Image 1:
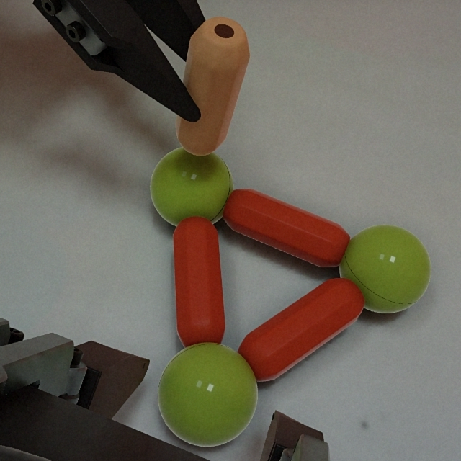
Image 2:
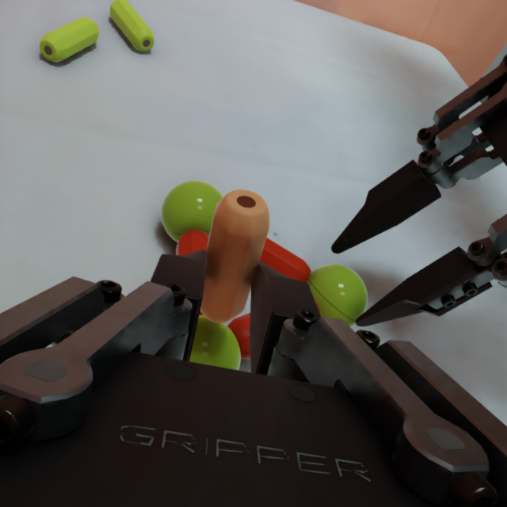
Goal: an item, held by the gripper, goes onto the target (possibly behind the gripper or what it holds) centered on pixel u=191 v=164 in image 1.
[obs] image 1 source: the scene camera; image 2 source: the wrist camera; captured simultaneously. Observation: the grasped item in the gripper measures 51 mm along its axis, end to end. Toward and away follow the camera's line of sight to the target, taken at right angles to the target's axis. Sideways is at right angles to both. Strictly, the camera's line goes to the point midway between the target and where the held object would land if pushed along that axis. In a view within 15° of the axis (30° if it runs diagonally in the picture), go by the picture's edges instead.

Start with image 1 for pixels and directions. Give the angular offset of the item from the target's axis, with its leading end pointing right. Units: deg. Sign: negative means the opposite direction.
-9.2
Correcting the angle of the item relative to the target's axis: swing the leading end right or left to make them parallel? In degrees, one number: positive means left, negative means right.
-9.2
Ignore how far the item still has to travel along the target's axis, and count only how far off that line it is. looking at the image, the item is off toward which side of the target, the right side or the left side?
the right side
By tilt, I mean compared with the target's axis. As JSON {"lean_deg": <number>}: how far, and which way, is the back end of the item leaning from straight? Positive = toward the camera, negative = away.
{"lean_deg": -3.6}
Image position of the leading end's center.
(197, 142)
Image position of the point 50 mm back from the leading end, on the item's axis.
(223, 32)
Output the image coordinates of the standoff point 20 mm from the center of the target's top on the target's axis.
(190, 132)
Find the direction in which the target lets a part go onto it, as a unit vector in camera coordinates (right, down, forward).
[-0.04, 0.47, 0.88]
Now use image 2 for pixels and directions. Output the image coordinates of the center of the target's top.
(210, 335)
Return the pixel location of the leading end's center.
(218, 310)
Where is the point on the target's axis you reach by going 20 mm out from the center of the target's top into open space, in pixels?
(227, 306)
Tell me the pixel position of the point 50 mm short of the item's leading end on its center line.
(245, 203)
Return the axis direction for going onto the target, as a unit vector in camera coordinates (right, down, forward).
[-0.35, 0.64, 0.69]
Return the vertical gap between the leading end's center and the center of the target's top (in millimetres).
13.7 mm
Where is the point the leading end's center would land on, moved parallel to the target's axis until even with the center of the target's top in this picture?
(207, 330)
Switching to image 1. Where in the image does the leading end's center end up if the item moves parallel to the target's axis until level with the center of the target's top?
(198, 164)
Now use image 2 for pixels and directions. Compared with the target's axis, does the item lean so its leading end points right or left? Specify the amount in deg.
right, 9.5 degrees
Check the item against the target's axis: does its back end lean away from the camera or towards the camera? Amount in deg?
away, 2.6 degrees
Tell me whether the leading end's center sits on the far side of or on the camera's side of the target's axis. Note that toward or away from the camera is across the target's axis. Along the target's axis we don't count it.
far side
